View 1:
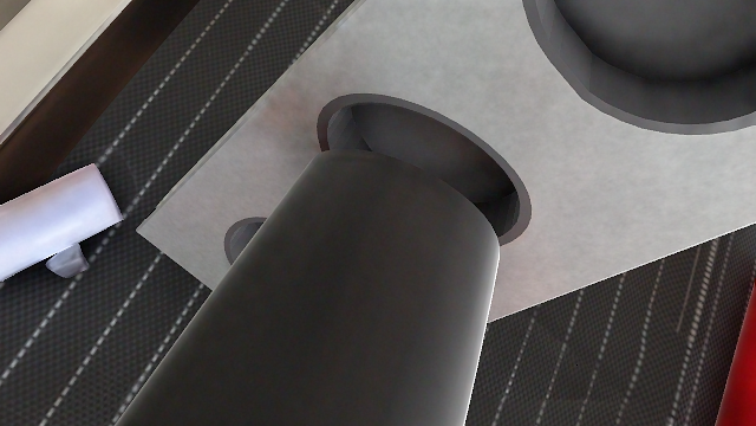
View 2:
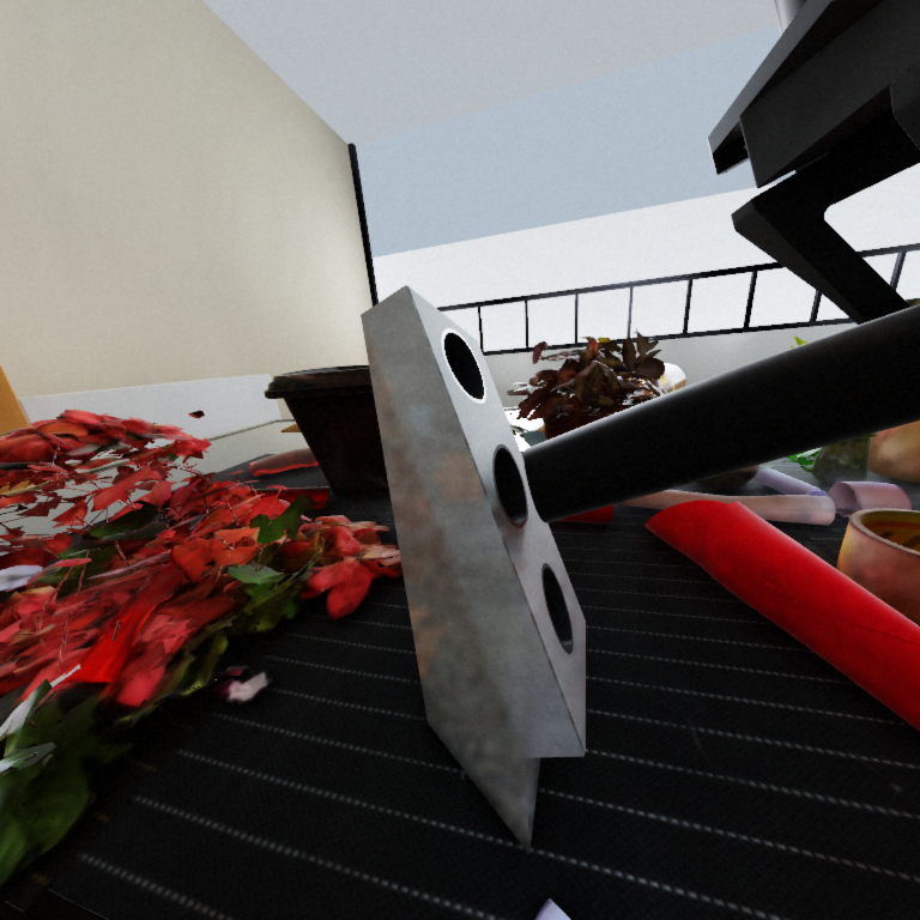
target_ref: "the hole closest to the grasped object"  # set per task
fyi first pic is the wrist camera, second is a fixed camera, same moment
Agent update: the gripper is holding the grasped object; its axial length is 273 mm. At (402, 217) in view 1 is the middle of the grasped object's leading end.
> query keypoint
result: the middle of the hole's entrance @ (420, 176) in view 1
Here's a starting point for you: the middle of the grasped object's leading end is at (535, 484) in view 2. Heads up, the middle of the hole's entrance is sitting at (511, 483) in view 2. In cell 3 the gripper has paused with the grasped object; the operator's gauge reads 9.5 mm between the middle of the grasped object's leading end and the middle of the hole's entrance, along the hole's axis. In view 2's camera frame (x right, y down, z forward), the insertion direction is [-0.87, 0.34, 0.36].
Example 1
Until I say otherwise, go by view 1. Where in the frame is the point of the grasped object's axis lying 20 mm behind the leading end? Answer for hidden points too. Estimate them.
(371, 286)
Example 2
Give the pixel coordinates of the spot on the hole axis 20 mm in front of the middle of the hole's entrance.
(394, 239)
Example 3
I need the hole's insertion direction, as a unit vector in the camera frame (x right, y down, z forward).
[0.30, -0.64, 0.71]
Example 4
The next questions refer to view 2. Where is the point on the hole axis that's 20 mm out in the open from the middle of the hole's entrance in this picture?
(556, 468)
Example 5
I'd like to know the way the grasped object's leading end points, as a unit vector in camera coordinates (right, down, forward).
[-0.86, 0.34, 0.39]
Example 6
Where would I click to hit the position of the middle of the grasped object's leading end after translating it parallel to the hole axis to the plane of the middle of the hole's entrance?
(514, 491)
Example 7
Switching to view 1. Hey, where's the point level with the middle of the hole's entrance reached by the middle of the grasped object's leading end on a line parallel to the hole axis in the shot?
(414, 189)
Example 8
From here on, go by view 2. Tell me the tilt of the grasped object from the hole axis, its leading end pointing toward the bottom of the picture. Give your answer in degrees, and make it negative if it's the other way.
0
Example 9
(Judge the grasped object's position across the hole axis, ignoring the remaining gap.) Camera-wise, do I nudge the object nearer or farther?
nearer
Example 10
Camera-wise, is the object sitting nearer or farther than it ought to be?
farther
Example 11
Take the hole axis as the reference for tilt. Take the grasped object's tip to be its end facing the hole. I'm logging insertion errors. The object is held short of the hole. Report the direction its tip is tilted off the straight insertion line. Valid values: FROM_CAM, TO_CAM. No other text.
FROM_CAM
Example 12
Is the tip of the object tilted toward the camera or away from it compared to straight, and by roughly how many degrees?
Away from the camera, 2°
